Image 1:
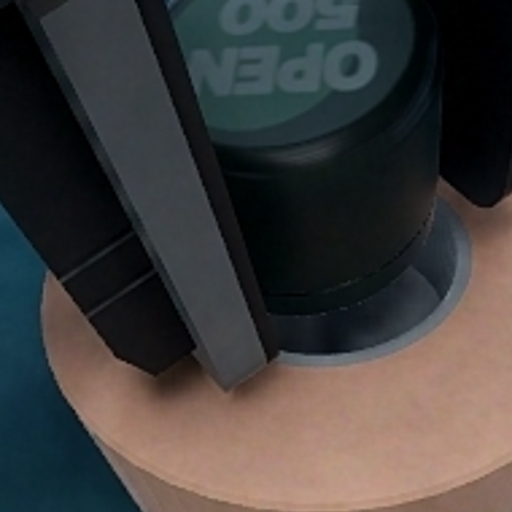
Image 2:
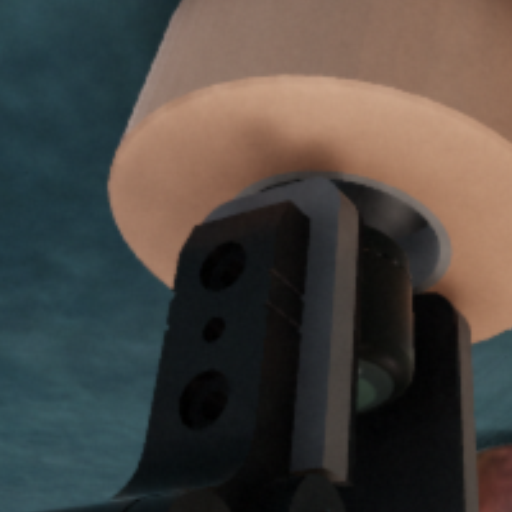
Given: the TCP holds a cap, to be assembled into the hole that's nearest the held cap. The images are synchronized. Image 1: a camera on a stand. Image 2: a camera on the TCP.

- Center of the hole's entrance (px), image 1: [326, 255]
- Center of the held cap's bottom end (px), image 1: [307, 212]
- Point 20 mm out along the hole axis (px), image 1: [314, 72]
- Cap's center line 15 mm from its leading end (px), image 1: [286, 87]
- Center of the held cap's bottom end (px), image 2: [311, 266]
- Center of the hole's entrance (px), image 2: [337, 243]
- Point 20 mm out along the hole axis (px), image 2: [314, 363]
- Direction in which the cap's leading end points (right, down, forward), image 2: [-0.01, -0.80, 0.60]
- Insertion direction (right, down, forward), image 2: [0.11, -0.75, 0.65]
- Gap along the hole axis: 3.5 mm
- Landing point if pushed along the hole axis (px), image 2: [315, 247]
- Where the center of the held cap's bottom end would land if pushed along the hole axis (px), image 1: [309, 238]

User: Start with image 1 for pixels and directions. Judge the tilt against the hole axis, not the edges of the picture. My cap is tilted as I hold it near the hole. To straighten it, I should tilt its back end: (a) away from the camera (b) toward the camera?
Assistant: a

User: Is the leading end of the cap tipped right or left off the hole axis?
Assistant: Right

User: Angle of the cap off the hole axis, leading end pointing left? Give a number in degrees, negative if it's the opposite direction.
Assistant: -3.5

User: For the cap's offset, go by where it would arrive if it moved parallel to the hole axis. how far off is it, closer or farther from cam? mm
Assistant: farther, 3.3 mm

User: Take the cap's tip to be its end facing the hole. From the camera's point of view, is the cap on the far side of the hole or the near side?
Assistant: The far side

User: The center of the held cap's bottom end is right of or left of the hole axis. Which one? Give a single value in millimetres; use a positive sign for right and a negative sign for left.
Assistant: -1.9

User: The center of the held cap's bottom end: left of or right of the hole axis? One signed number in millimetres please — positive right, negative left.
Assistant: -1.9
